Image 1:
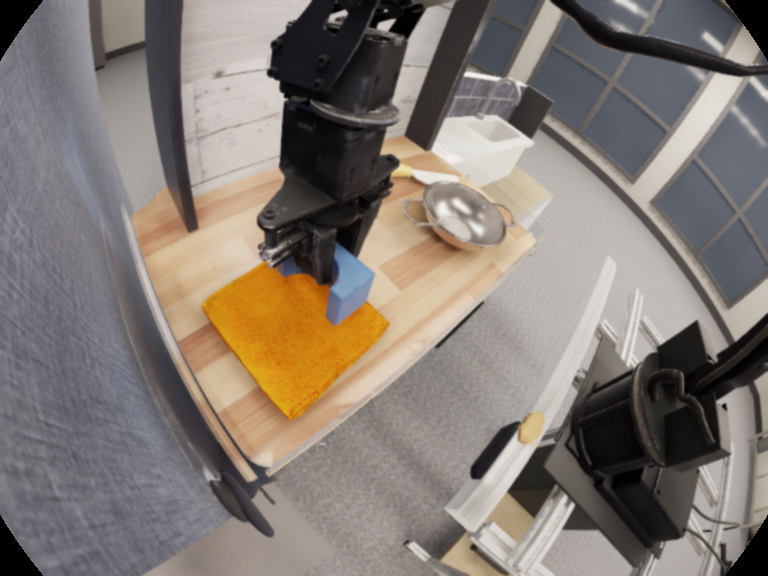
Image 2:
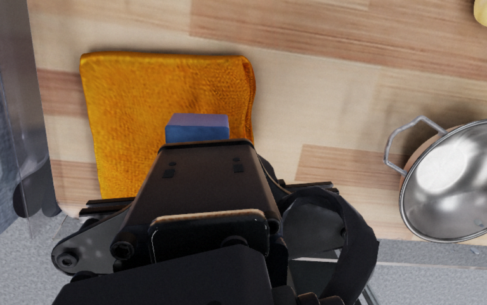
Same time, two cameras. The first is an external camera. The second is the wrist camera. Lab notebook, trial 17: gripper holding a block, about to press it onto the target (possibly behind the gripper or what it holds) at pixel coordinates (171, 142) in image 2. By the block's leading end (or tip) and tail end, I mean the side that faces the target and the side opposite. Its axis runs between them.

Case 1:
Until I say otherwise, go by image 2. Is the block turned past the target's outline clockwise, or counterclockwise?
clockwise
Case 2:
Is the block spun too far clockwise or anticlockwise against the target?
clockwise
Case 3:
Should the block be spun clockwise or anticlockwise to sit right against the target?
anticlockwise
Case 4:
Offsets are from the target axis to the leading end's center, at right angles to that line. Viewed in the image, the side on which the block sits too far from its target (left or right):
Right
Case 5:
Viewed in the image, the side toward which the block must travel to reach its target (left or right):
Left
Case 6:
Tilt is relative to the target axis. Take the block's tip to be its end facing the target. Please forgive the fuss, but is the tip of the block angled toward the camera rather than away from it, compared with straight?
No
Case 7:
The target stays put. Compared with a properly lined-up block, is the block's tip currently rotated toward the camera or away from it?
The tip is rotated 5° away from the camera.
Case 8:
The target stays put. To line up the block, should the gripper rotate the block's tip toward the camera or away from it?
Rotate the tip 5° toward the camera.
